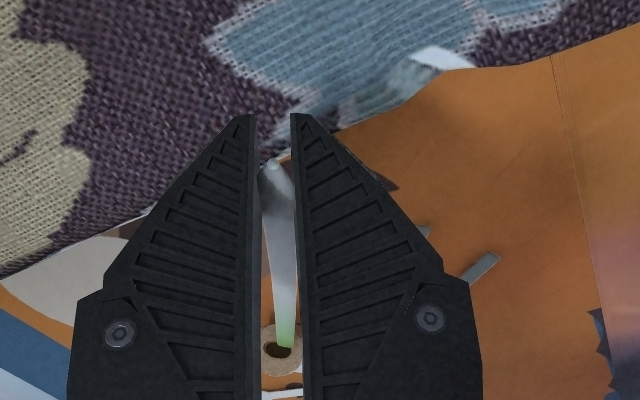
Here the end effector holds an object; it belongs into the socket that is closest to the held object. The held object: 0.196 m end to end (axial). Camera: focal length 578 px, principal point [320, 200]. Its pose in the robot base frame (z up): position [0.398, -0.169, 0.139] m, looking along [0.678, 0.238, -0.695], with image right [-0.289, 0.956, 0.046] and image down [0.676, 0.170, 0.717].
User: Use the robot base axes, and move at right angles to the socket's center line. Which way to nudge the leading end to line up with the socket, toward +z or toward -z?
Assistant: +z
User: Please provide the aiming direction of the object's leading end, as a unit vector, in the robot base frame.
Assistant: [0.91, 0.25, -0.34]
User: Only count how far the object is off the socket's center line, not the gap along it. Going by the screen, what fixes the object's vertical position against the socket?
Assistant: Bring it lower
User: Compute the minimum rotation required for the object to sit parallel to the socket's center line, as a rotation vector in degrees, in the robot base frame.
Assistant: [-1, 8, 3]
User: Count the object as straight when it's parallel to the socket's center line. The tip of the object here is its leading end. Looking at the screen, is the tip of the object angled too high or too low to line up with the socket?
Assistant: Too low
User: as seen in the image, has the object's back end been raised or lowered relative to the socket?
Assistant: it's been raised.
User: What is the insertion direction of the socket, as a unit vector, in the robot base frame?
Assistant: [0.84, 0.28, -0.47]
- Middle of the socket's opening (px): [277, 349]
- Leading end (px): [285, 344]
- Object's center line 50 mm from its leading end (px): [284, 323]
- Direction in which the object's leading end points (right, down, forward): [-0.04, 0.41, 0.91]
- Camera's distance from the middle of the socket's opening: 30.5 cm
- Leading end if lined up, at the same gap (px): [276, 349]
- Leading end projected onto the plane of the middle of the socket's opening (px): [285, 344]
